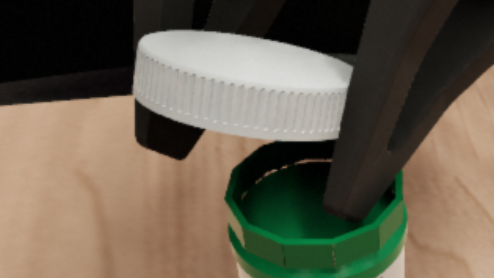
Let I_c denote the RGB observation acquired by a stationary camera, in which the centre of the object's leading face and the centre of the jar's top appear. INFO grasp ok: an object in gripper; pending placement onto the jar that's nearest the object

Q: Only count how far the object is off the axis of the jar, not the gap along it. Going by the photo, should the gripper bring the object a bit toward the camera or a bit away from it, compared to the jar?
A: A bit toward the camera, 5.7 mm.
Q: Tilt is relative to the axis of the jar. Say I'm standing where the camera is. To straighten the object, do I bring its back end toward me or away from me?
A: Toward
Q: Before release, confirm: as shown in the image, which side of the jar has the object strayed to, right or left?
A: Left
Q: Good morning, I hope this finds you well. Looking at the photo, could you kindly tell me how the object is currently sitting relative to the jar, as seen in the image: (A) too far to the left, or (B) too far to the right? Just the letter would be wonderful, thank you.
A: A
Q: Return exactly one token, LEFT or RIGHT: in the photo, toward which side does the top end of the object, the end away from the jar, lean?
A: RIGHT
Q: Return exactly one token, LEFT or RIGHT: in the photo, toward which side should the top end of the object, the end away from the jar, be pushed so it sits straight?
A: LEFT
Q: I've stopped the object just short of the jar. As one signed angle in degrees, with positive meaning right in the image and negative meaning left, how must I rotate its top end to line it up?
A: -14.6°
